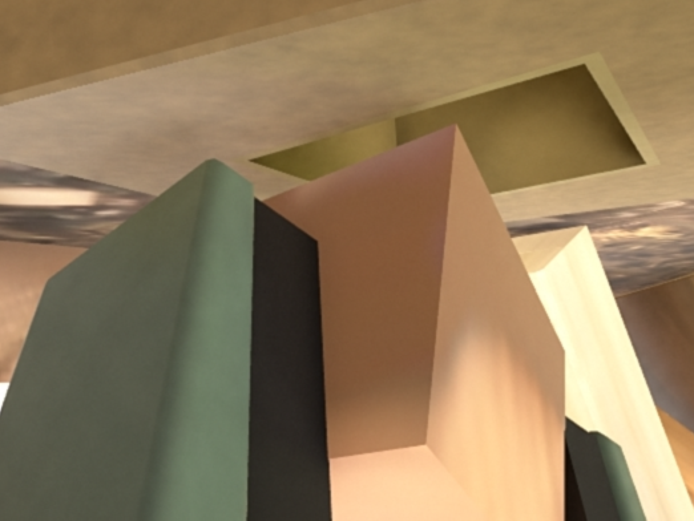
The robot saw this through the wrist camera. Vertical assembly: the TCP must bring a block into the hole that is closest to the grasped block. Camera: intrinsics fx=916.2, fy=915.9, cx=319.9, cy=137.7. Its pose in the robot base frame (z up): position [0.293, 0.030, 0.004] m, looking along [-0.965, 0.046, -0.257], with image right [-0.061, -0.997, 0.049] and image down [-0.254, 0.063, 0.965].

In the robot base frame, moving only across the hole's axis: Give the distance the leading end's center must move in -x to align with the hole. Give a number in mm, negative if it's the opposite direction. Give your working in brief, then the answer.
Move right ≈ 10.2 mm, along [0.06, -1.00, 0.00]
Move away from the camera ≈ 2.6 mm, along [-1.00, -0.06, 0.00]
x: 10.2 × 0.06 + 2.6 × -1.0 = -2.0 mm
Answer: 2.0

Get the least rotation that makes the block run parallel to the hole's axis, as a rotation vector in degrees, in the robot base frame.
[11, -24, 0]

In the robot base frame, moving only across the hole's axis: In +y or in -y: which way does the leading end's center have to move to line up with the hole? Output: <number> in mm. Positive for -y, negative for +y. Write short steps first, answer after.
Move right ≈ 10.2 mm, along [0.06, -1.00, 0.00]
Move away from the camera ≈ 2.6 mm, along [-1.00, -0.06, 0.00]
y: 10.2 × -1.0 + 2.6 × -0.06 = -10.4 mm
Answer: 10.4

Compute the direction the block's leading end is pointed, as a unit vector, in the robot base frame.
[-0.40, -0.18, -0.90]

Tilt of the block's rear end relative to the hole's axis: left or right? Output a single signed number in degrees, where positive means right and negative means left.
-9

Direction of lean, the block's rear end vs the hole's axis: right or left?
Left

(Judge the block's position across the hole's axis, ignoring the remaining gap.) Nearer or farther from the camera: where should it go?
farther

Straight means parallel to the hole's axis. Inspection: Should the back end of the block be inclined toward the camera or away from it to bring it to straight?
The back end should be inclined 25° away from the camera.

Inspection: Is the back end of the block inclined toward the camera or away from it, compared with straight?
The back end is inclined 25° toward the camera.

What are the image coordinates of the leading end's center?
[379, 291]

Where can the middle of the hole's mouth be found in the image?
[466, 159]

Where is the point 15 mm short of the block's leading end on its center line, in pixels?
[360, 431]

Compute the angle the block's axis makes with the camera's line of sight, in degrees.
61

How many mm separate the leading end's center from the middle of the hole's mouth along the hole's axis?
14.0 mm

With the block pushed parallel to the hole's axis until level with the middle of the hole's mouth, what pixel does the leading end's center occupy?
[371, 161]
